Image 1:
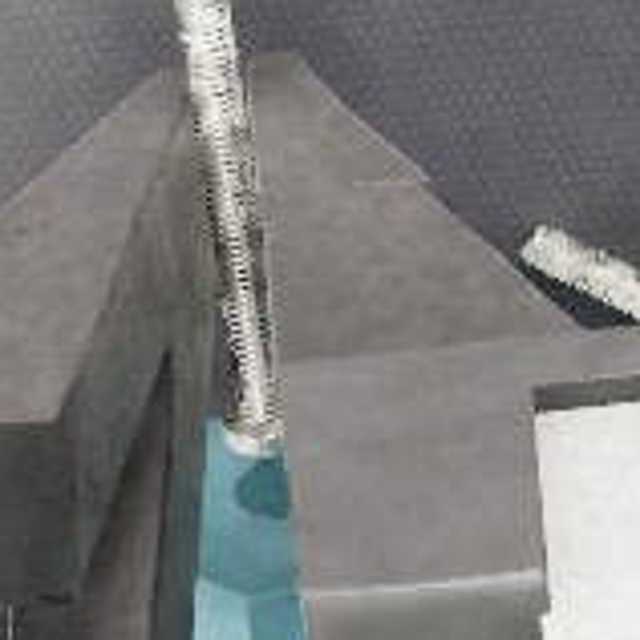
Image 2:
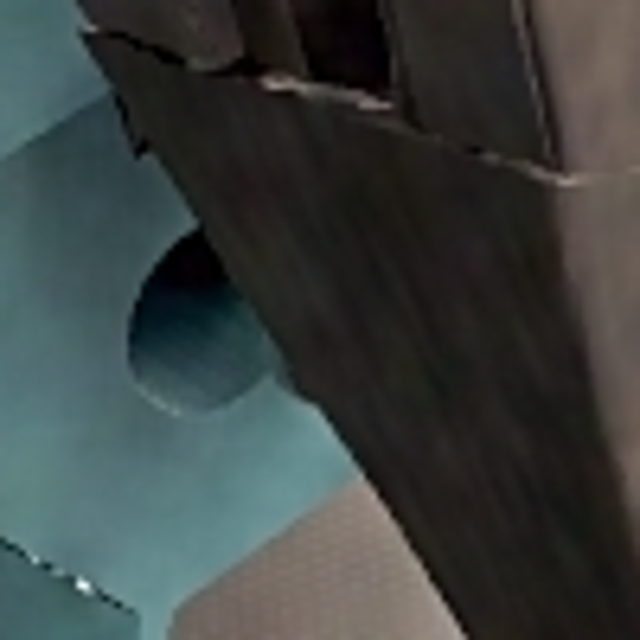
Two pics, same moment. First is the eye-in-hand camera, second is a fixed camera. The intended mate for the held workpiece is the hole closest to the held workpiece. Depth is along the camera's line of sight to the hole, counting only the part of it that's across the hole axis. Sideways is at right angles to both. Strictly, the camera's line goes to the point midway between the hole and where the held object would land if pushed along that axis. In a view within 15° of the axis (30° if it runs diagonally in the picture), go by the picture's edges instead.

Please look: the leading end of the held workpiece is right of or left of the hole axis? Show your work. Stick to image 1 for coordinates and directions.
Leading end at (268, 442), hole at (294, 484)
Gap along the axis ≈ 5.0 mm
Pushed straight in, it lands at (277, 497)
Its miss has a component of 19.0 px left
Scale that way ≈ 12.54 px/mm
Offset = 19.0 / 12.54 = 1.5 mm
Answer: Left
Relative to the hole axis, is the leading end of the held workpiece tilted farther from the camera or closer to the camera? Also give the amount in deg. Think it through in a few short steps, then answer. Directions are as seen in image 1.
If it were straight, the held workpiece would be seen about 61° from end-on
It's seen about 58° from end-on
Its rear end leans 61 - 58 = 3° closer to the camera, so its leading end points farther from the camera
Answer: Farther, 3 degrees
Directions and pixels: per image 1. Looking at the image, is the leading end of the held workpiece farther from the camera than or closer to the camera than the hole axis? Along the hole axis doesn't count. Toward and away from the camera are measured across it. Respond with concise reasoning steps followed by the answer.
Image 1: leading end at (268, 442), hole at (294, 484)
Image 2: leading end at (307, 316), hole at (216, 315)
Let g be the gap along the axis, d the offset away from image 1's camera, and s the offset to the right in image 1
s ≈ -1.5 mm
In image 1 it looks 3.6 mm out along the axis: 0.86 g + 0.5 d = 3.6
In image 2 it looks -2.1 mm across the axis (down is positive): 0.69 d + 0.72 s = -2.1
Solving: g = 5.0 mm, d = -1.5 mm
Answer: Closer
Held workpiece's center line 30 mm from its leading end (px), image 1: (217, 104)
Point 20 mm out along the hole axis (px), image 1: (260, 262)
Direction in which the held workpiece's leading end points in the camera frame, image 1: [0.12, 0.90, 0.41]
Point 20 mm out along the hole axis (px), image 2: (506, 496)
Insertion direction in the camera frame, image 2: [-0.61, -0.38, 0.70]
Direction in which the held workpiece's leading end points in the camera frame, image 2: [-0.60, -0.33, 0.73]
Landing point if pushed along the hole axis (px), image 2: (240, 276)
